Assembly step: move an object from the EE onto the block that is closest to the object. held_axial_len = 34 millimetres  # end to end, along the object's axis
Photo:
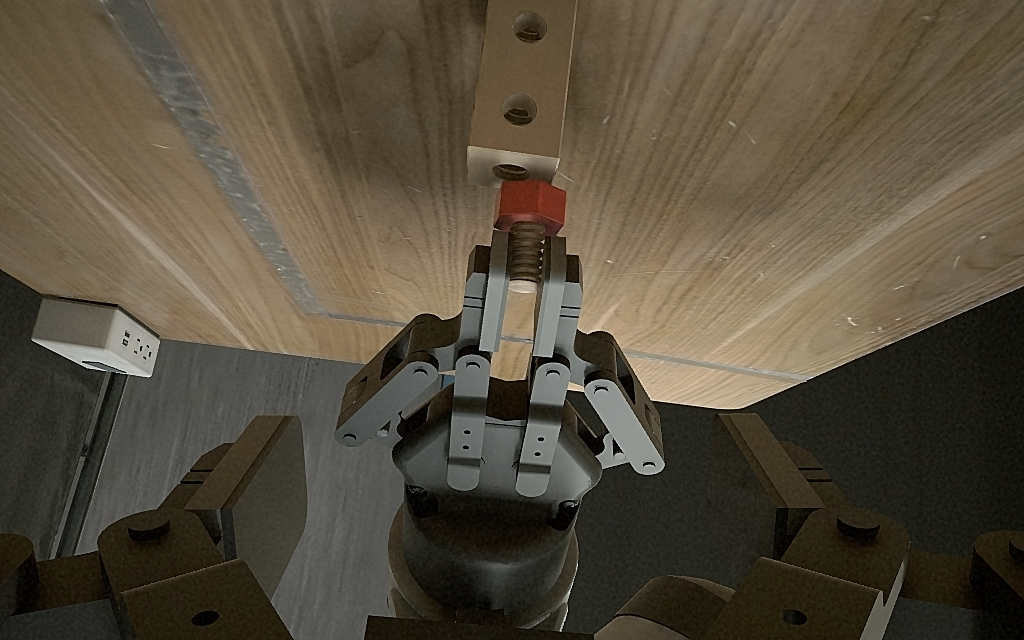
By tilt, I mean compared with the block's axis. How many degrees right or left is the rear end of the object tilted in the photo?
2° right.
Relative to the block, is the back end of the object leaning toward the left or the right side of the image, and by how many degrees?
Toward the right side, 2 degrees
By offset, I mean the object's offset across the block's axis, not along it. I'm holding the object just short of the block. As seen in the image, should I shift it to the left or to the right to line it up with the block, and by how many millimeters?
To the left, 7.6 mm
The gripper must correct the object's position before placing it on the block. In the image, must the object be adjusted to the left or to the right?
To the left
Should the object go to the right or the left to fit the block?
It should go to the left.
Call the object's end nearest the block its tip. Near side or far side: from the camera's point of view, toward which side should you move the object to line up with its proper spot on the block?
Near side
